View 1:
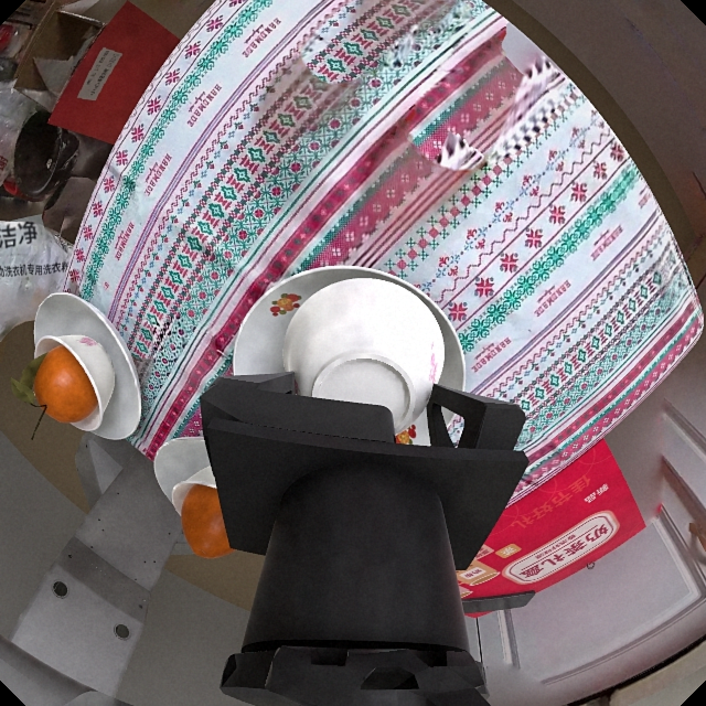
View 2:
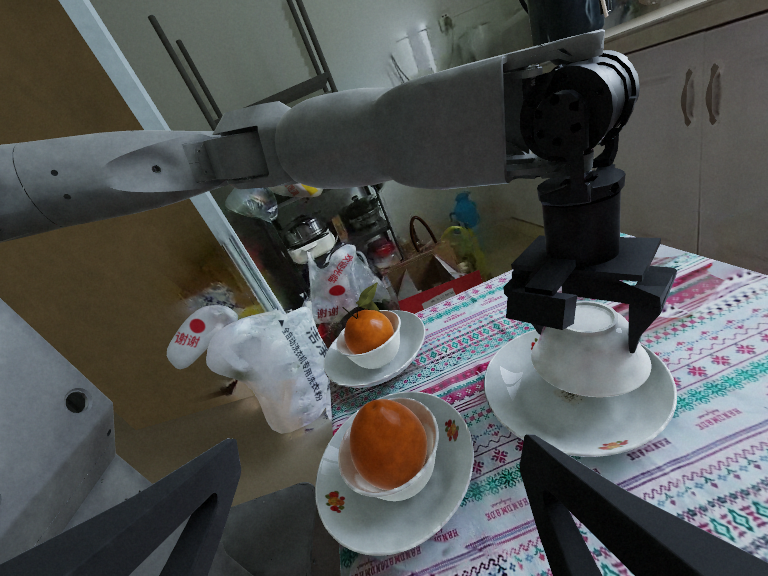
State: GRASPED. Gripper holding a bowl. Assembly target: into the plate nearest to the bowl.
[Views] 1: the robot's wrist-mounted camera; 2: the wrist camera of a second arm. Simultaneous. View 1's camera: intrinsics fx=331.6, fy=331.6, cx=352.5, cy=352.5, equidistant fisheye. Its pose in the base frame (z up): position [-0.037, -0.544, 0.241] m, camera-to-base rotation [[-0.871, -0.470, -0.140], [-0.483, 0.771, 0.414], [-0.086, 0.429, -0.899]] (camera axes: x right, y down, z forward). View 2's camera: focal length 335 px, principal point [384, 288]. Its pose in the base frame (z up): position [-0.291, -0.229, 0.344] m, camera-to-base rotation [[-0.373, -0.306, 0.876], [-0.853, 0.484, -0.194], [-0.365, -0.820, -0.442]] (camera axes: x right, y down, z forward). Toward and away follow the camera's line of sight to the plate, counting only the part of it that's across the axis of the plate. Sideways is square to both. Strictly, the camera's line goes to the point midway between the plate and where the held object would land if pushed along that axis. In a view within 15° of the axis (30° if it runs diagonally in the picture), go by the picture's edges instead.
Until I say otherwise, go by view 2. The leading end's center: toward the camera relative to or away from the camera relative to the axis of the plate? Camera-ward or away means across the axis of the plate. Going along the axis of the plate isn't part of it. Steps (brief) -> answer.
View 2: leading end at [586, 358], plate at [567, 377]
View 1: leading end at [363, 358], plate at [345, 387]
Let g be the gap along the axis, d the offset away from view 2's camera, and s the offset to the right in view 2
s ≈ 20.7 mm
In view 2 it looks 19.5 mm out along the axis: 0.68 g + 0.73 d - 0.03 s = 19.5
In view 1 it looks -21.3 mm out along the axis: 0.53 g - 0.75 d - 0.39 s = -21.3
Solving: g = 6.1 mm, d = 21.9 mm
=> away

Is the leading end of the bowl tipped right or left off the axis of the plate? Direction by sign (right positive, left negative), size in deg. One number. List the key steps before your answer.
Leading end at [586, 358]
50 mm back along its center line: [585, 321]
If it were straight, that would be at [581, 322]
The difference has a component of 4.1 px right
At about 1.13 px/mm, that's 4.1 / 1.13 = 3.6 mm
Its back end leans asin(3.6 / 50) = 4° that way, so its leading end points left
=> -4

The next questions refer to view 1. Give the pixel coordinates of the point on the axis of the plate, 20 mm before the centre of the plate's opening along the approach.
[342, 402]

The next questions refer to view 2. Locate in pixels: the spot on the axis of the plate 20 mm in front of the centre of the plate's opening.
[565, 364]

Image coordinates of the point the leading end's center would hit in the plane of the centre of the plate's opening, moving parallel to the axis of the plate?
[586, 362]

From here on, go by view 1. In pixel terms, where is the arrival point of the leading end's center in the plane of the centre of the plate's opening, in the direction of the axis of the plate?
[364, 355]

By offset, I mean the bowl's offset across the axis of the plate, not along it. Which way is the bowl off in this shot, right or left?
It's off to the right.

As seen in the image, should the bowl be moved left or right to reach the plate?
Left
